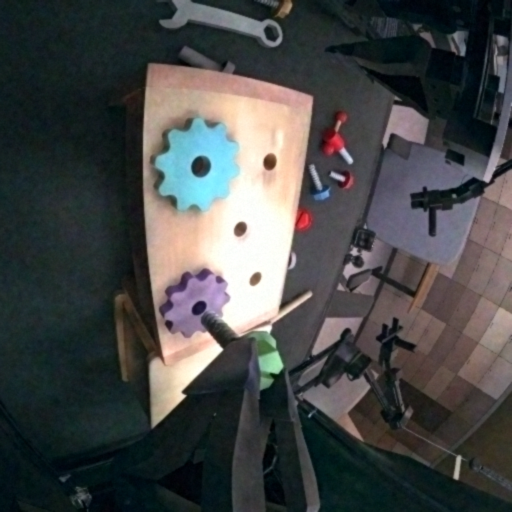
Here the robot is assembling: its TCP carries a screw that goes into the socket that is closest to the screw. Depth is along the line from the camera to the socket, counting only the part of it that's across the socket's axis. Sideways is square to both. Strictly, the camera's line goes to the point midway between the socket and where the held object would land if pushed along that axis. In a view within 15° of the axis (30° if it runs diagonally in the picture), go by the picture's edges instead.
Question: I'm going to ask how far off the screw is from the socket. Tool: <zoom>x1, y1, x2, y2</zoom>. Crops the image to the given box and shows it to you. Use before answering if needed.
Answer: <zoom>160, 260, 260, 360</zoom>
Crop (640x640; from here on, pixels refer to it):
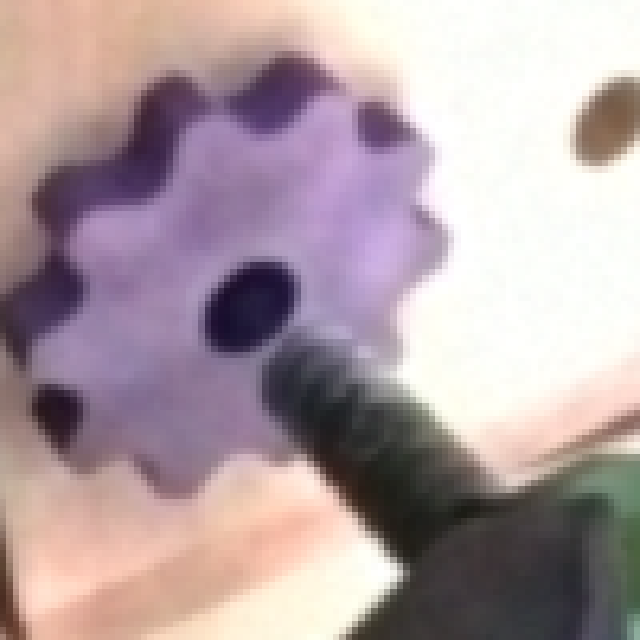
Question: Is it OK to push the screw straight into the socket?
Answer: No. Tilt the screw's tail end 11° away from the camera, pivoting on its leading end. Move the screw 6.7 mm away from the camera. Then guide it straight in.
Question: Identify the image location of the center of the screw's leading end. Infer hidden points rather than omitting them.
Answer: (306, 365)
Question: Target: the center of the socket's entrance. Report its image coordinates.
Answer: (251, 308)
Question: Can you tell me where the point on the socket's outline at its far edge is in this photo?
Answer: (276, 336)
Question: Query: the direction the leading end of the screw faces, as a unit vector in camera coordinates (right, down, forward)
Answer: [-0.57, -0.29, 0.77]
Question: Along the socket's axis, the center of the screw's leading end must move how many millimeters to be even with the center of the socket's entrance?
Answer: 16.7 mm
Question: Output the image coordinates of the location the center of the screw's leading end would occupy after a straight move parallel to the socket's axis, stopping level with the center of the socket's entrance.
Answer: (223, 275)
